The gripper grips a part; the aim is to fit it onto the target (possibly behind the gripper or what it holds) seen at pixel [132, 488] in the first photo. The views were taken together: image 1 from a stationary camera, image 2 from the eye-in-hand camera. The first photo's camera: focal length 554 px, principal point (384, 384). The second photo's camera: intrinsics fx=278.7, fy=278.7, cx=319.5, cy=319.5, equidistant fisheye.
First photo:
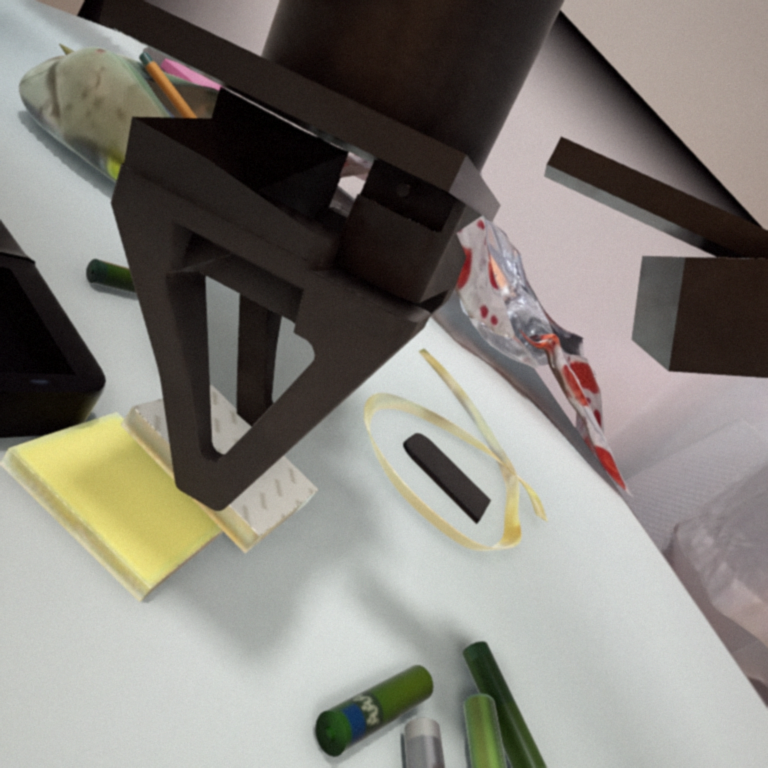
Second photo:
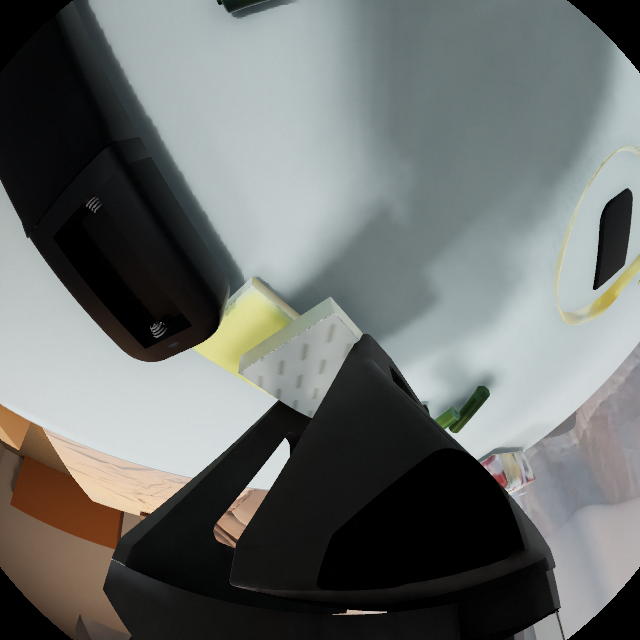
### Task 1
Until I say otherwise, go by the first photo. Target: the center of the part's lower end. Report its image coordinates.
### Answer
(220, 468)

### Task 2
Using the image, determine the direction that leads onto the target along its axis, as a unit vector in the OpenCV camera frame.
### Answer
[-0.62, 0.72, 0.31]

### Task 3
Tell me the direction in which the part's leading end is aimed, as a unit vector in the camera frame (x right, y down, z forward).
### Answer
[-0.61, 0.72, 0.33]

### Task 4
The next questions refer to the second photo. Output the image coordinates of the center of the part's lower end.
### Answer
(328, 369)

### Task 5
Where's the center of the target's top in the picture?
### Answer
(268, 354)

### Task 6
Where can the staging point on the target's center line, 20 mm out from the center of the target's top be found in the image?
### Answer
(267, 397)

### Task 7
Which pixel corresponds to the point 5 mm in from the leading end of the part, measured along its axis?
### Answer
(330, 380)

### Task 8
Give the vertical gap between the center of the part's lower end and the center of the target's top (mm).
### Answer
12 mm

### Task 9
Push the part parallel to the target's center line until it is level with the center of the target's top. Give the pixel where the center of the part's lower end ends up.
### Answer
(323, 346)

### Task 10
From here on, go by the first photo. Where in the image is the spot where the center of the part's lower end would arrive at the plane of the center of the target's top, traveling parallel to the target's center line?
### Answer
(199, 493)

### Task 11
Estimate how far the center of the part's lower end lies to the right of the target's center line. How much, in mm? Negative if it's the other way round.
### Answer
16

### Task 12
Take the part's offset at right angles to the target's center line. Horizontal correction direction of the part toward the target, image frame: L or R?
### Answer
L

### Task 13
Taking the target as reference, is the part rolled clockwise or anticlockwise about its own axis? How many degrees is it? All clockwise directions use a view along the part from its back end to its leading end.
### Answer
clockwise, 3.7 deg

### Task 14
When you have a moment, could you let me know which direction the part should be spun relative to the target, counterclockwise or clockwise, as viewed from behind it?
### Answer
Counterclockwise

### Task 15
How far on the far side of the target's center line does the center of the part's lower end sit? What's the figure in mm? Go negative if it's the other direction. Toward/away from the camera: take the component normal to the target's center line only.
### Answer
14

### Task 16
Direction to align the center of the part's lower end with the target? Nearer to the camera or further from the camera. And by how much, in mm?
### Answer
nearer, 14 mm

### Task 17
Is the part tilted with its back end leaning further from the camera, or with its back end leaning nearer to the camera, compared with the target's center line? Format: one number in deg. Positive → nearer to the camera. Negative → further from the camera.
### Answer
0.6

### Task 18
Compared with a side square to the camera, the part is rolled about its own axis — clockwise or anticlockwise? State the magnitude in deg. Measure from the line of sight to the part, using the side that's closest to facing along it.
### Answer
clockwise, 16.4 deg

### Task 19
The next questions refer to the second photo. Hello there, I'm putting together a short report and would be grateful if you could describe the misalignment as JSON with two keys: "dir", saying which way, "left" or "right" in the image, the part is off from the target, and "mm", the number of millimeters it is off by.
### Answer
{"dir": "right", "mm": 22}

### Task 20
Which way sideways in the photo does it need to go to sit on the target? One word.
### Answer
left
